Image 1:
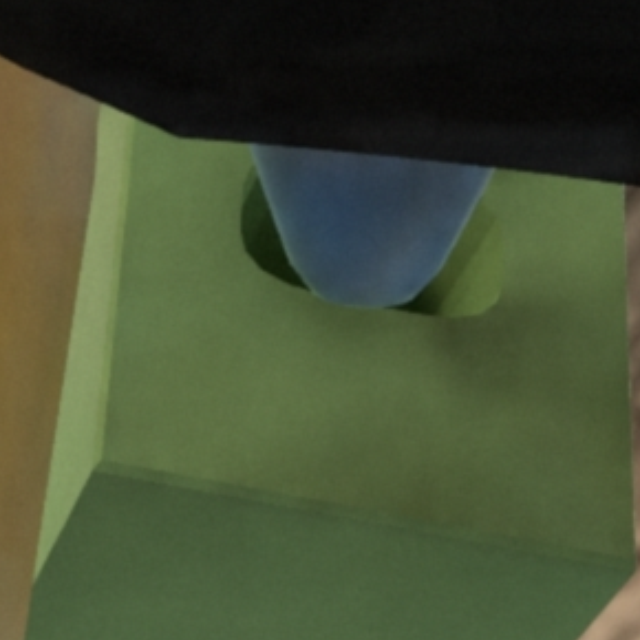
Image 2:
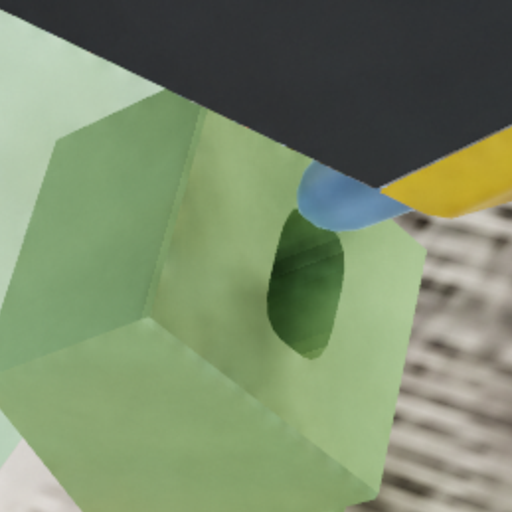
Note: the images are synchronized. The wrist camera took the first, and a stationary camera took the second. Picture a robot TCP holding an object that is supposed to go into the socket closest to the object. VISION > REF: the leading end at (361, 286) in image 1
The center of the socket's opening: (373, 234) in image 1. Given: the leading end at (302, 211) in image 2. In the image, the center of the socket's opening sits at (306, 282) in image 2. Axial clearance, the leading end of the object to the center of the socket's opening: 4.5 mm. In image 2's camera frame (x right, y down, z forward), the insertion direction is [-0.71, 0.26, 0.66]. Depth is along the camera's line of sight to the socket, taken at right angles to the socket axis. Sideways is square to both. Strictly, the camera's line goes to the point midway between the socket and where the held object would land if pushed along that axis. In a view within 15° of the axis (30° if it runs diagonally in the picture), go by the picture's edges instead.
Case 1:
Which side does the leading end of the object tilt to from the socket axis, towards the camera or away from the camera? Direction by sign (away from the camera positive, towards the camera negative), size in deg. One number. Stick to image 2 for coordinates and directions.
-13
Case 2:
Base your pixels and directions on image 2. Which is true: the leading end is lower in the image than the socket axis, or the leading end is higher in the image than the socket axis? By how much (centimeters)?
0.58 cm higher
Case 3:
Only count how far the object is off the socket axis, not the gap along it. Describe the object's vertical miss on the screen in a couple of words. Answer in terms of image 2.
Too far up
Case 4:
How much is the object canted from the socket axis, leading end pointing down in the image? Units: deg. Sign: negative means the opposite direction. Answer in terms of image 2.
8
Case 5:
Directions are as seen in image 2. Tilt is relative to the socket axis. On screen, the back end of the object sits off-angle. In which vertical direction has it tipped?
Up
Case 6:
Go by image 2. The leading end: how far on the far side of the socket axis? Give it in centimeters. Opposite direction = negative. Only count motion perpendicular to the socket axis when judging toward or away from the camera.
-0.28
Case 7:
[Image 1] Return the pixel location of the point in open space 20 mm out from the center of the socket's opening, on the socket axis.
(509, 5)
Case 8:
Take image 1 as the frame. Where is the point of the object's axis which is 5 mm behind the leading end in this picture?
(366, 224)
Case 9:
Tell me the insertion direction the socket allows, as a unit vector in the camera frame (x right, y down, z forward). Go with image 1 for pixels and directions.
[-0.30, 0.63, 0.72]
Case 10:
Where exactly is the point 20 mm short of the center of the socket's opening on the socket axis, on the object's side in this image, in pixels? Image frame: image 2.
(490, 215)
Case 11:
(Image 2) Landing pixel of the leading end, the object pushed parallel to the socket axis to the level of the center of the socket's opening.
(263, 226)
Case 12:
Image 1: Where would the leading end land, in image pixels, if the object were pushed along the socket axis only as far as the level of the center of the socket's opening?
(333, 333)
